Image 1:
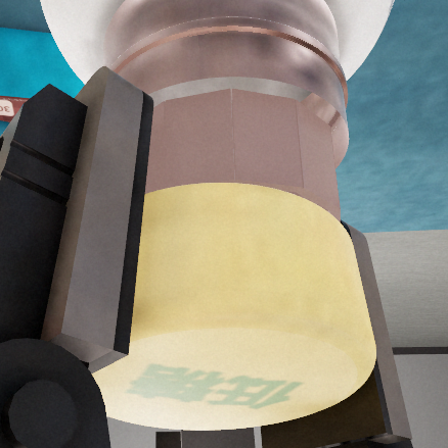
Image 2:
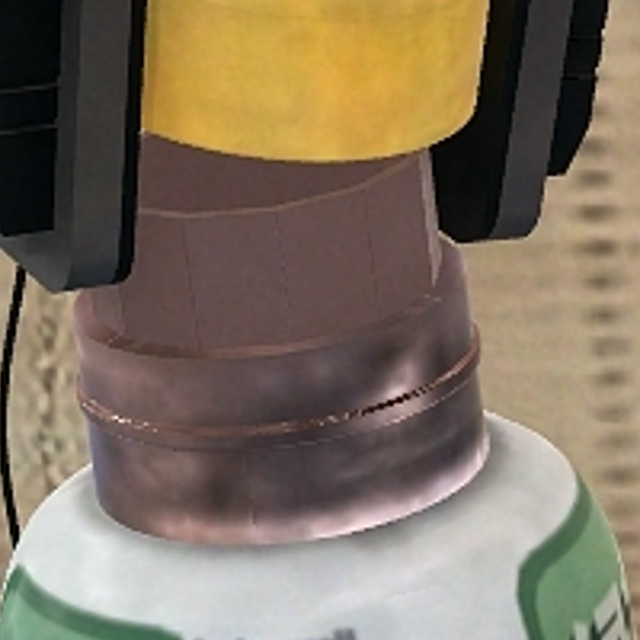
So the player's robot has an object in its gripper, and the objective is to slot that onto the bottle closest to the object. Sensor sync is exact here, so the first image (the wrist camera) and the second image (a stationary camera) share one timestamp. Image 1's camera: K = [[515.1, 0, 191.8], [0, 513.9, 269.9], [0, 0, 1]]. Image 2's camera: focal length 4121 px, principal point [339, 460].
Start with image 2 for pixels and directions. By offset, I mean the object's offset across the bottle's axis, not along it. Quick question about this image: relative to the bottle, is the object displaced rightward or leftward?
It's displaced rightward.
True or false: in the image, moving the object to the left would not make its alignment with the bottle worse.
True
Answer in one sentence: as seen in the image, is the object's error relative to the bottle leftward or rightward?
Its error is rightward.
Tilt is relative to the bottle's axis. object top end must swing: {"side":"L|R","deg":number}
{"side":"L","deg":13}
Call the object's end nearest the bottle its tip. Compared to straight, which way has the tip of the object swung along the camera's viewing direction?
Away from the camera
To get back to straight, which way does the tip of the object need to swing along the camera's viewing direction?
Toward the camera
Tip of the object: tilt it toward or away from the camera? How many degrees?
Toward, 7°
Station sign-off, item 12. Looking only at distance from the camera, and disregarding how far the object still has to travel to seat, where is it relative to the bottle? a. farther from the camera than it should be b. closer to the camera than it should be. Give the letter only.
a
